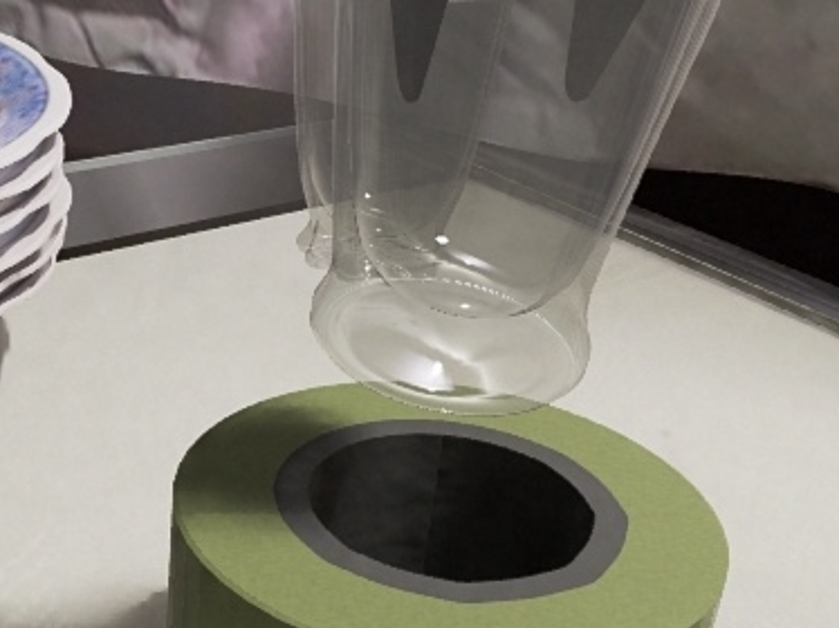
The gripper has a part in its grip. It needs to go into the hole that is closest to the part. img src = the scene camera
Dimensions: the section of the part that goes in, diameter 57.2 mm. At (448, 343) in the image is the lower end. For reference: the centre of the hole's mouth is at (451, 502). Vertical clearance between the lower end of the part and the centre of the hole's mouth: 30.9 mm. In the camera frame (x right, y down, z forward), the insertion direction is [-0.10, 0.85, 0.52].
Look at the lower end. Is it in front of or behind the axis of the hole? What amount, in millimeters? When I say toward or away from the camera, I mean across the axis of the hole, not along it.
10.1 mm behind
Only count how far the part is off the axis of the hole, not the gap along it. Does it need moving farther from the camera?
No.
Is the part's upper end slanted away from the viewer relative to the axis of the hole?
No
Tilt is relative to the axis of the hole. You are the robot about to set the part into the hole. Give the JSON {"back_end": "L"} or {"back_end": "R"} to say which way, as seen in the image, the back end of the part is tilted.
{"back_end": "R"}
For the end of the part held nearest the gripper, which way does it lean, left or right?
right
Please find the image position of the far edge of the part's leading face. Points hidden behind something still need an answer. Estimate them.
(459, 280)
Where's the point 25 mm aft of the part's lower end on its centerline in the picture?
(470, 232)
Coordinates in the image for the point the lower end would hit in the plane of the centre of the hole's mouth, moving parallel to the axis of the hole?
(428, 475)
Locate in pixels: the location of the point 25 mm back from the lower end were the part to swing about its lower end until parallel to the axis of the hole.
(465, 226)
